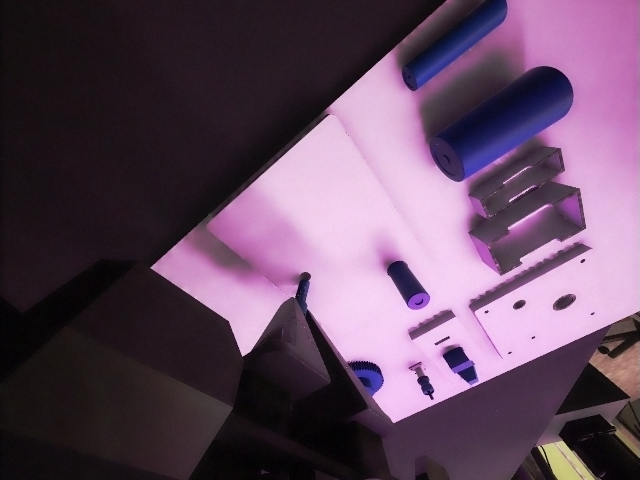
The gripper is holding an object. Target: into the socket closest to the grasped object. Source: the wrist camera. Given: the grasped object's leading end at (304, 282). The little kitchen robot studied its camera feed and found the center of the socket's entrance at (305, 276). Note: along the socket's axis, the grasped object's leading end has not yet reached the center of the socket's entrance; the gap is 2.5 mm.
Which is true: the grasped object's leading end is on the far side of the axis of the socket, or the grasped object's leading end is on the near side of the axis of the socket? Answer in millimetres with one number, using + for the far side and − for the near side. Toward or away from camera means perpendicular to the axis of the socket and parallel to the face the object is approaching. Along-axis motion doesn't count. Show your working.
Leading end at (304, 282), socket at (305, 276)
Gap along the axis ≈ 2.5 mm
Pushed straight in, it lands at (304, 280)
Its miss has a component of 3.5 px to the far side
Scale that way ≈ 1.03 px/mm
Offset = 3.5 / 1.03 = 3.4 mm
Answer: 3.4
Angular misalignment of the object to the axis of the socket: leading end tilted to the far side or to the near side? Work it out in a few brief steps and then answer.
Leading end at (304, 282)
10 mm back along its center line: (301, 293)
If it were straight, that would be at (305, 291)
The difference has a component of 1.8 px to the far side
At about 1.05 px/mm, that's 1.8 / 1.05 = 1.7 mm
Its tail end leans asin(1.7 / 10) = 10° that way, so its leading end points to the near side
Answer: near side
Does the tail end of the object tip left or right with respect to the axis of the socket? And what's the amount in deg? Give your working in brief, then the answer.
Leading end at (304, 282)
10 mm back along its center line: (301, 293)
If it were straight, that would be at (305, 291)
The difference has a component of 3.4 px left
At about 1.37 px/mm, that's 3.4 / 1.37 = 2.5 mm
Its tail end leans asin(2.5 / 10) = 14° that way, so its leading end points right
Answer: left, 14 degrees
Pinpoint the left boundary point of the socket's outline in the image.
(299, 277)
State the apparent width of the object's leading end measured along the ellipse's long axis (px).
10 px
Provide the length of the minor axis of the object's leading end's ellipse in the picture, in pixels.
7 px
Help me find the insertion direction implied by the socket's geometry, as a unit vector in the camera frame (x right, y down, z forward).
[-0.10, -0.48, 0.87]
